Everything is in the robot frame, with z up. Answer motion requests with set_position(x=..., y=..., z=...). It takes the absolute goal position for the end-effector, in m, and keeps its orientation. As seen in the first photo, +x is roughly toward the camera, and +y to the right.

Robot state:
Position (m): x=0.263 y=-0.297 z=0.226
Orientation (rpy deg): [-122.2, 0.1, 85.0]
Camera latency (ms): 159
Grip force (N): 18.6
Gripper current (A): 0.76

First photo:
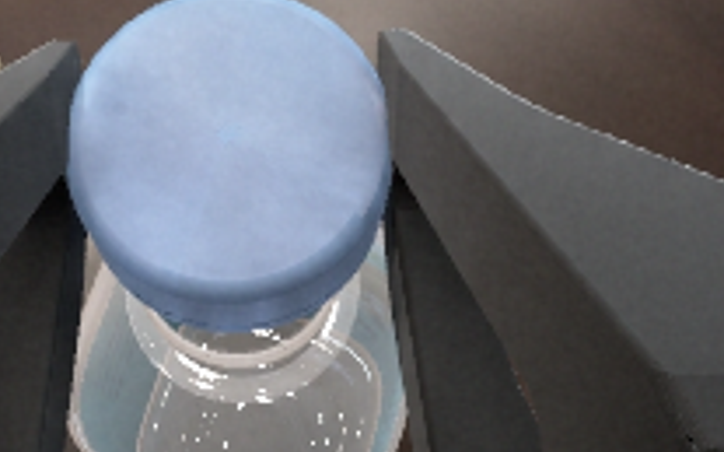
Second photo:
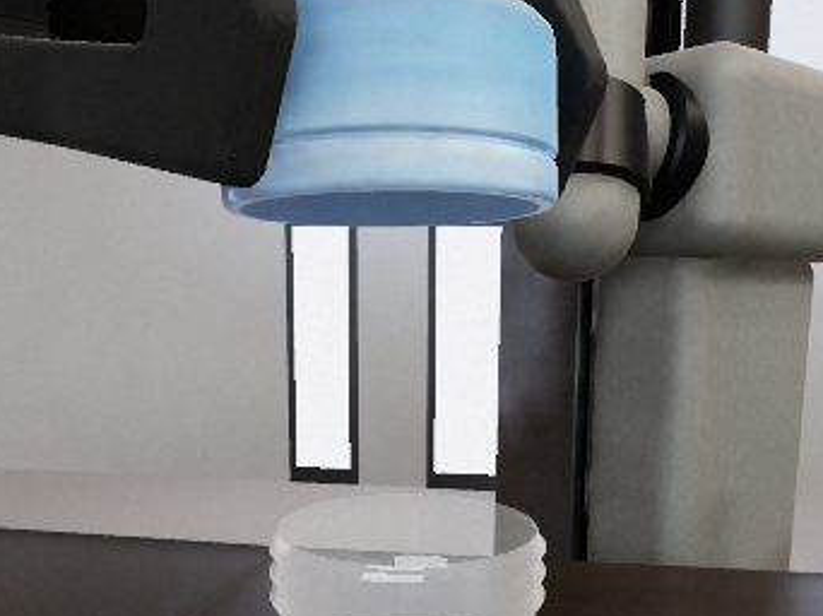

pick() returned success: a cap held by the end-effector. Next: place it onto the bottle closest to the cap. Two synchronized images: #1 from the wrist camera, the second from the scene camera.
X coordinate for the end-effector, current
0.263
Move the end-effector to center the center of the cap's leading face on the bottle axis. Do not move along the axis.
set_position(x=0.261, y=-0.298, z=0.226)
